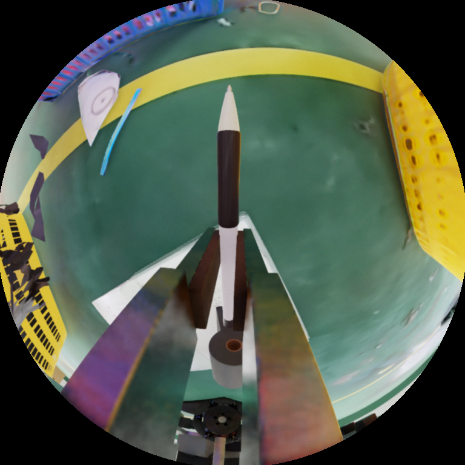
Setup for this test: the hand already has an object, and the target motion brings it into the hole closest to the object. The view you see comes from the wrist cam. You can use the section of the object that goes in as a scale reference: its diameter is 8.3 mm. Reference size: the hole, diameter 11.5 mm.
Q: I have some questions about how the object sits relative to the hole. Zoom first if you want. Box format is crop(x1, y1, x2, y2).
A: crop(180, 260, 280, 360)
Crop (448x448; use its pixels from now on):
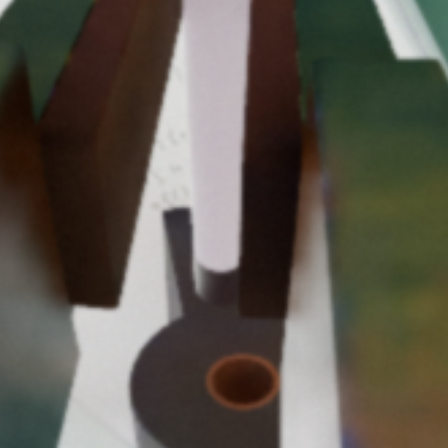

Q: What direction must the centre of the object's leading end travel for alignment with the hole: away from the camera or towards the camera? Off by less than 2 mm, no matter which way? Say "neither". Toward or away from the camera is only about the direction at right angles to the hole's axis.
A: neither

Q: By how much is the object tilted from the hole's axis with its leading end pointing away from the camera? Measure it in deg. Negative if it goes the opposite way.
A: 13

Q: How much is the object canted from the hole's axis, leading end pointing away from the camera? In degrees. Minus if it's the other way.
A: 13
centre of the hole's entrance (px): (243, 381)
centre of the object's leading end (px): (220, 288)
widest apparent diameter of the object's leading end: 50 px
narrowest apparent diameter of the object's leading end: 40 px
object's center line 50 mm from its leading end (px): (218, 74)
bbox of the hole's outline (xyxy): [212, 358, 273, 404]
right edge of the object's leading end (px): (245, 288)
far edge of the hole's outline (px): (243, 358)
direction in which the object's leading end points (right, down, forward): [-0.01, 0.89, 0.46]
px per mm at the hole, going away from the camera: 4.0
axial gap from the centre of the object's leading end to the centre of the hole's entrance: 0.028 m
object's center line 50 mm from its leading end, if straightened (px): (224, 24)
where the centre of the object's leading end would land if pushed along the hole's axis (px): (219, 382)
